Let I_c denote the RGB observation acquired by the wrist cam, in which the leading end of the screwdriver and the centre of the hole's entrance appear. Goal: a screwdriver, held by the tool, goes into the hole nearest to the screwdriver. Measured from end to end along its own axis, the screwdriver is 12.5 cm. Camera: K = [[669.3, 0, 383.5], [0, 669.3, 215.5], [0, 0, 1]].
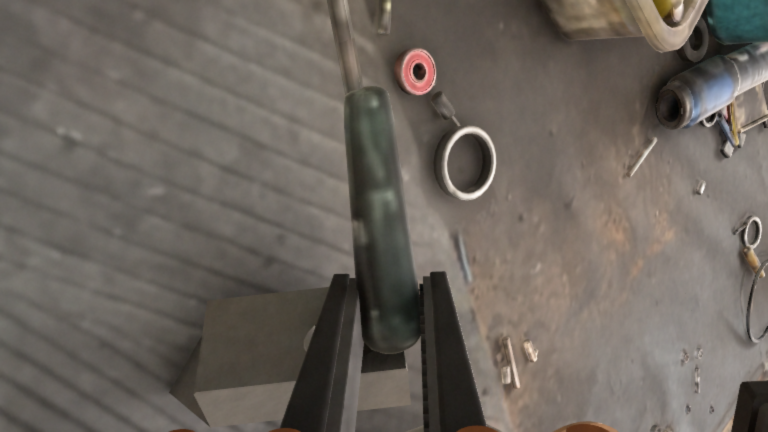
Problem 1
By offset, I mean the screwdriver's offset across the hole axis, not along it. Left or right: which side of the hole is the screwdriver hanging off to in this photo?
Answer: right
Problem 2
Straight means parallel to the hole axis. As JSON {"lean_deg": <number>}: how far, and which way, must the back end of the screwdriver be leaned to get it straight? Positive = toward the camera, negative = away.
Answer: {"lean_deg": 20}
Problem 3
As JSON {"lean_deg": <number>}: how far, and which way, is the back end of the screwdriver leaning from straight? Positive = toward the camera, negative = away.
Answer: {"lean_deg": -20}
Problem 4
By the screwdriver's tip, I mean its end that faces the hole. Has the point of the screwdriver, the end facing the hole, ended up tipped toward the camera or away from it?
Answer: Toward the camera
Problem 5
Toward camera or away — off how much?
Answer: 8 mm toward the camera.
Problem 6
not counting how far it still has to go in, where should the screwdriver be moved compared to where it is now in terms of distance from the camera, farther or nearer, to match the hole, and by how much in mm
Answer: farther, 8 mm
